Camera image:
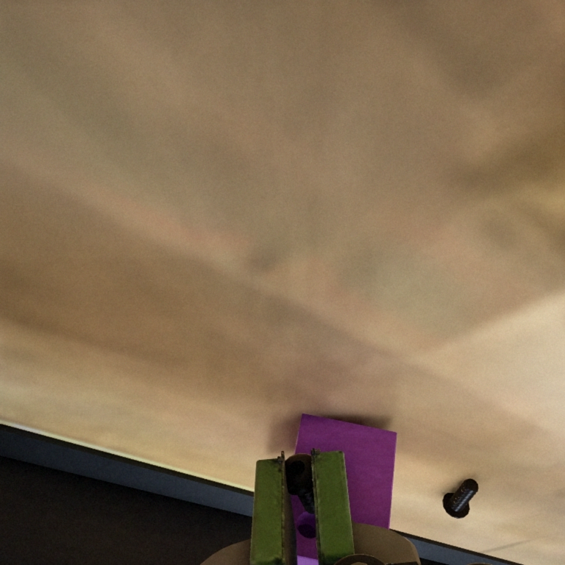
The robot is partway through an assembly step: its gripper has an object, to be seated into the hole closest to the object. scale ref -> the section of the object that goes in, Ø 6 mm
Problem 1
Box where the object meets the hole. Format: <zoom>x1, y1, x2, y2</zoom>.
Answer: <zoom>270, 420, 400, 550</zoom>
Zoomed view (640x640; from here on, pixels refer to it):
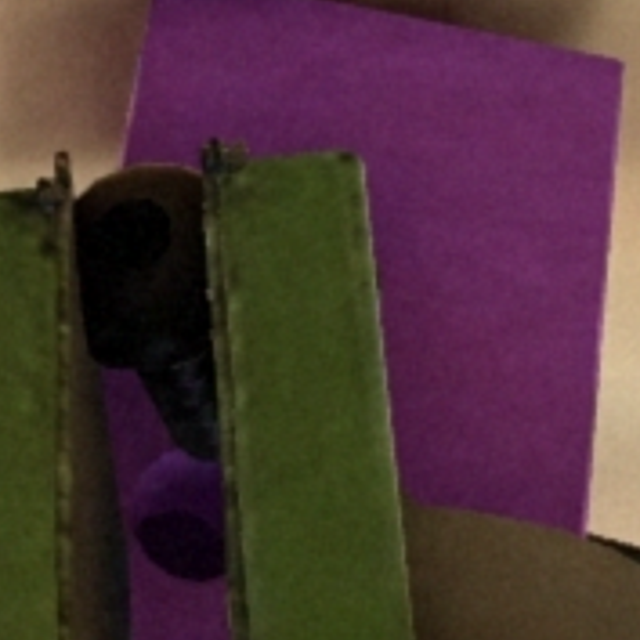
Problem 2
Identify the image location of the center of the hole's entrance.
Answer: (195, 513)
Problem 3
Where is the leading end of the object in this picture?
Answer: (223, 417)
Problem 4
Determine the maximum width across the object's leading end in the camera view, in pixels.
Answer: 113 px
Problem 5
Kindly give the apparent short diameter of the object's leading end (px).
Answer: 102 px
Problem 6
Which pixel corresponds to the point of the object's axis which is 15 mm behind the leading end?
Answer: (154, 279)
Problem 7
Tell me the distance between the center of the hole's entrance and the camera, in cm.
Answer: 18.1 cm
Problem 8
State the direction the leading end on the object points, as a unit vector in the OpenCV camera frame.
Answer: [0.26, 0.69, 0.67]
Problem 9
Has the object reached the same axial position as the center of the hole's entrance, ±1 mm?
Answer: No
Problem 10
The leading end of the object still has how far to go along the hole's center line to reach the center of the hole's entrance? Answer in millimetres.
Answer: 8.8 mm
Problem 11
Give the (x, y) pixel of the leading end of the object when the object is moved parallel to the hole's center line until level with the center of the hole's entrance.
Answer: (206, 469)
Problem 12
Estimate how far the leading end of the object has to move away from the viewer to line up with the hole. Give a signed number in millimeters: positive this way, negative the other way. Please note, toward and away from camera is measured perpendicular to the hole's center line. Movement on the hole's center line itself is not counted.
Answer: -2.5
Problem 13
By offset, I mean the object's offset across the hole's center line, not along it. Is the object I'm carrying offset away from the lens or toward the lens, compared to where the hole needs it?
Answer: It's offset away from the lens.
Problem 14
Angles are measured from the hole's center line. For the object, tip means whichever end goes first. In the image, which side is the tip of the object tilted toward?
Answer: Right
